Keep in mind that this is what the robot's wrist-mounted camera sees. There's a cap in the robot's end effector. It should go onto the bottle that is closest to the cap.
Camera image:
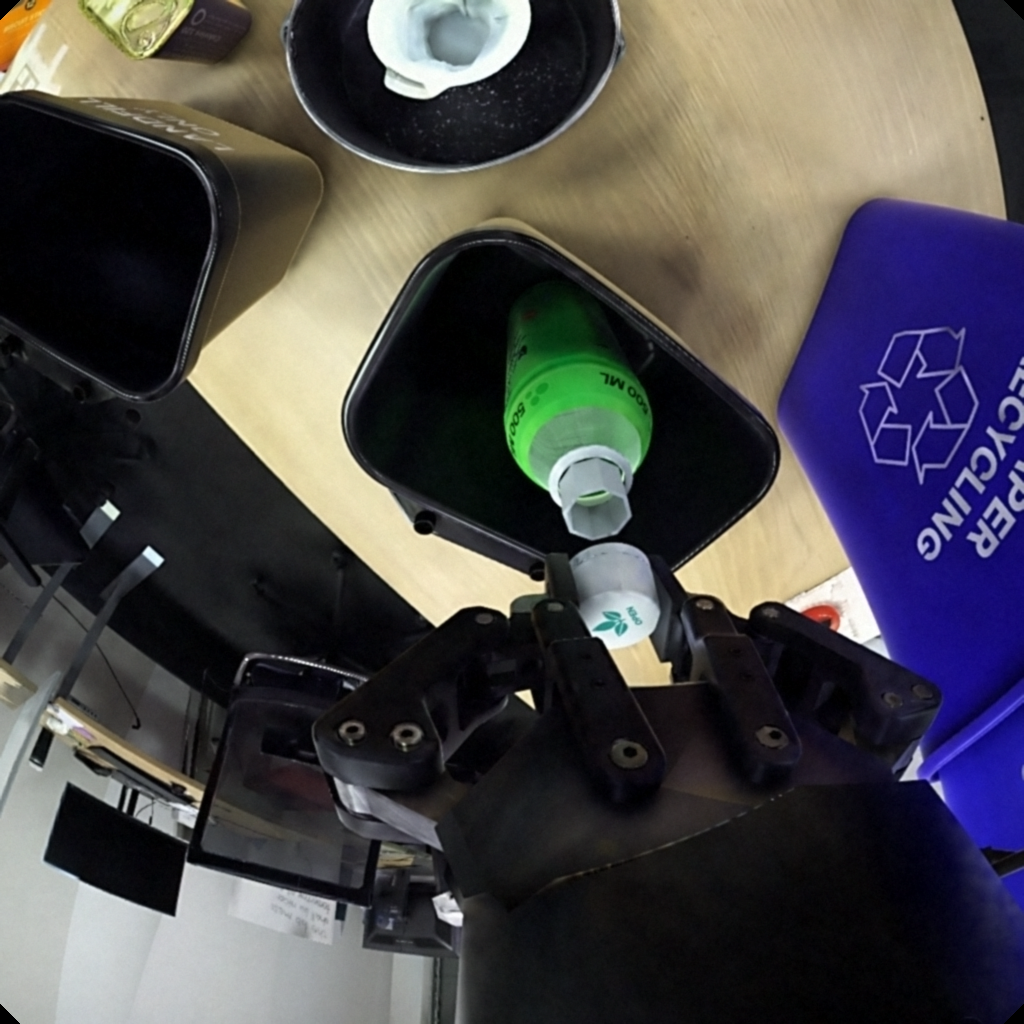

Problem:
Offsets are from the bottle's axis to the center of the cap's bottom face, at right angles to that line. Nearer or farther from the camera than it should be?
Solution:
farther

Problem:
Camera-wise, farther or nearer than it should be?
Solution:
Farther

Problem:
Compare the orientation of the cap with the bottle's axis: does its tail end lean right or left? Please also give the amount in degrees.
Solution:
Left, 0.1°

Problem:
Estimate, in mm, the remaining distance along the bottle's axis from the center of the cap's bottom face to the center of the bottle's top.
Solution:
18.1 mm

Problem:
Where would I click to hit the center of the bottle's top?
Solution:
[597, 514]

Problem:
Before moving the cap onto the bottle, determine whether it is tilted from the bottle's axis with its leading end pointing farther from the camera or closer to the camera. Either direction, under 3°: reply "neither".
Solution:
neither

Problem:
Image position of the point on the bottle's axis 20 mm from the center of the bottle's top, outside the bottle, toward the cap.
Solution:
[605, 556]

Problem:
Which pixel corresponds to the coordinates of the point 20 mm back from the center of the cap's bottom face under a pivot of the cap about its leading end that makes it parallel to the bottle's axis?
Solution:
[614, 622]

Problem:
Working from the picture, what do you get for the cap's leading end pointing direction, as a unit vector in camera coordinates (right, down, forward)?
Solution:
[0.01, -0.63, 0.77]

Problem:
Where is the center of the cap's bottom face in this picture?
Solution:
[606, 574]

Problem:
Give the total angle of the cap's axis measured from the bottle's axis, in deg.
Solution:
1.2°
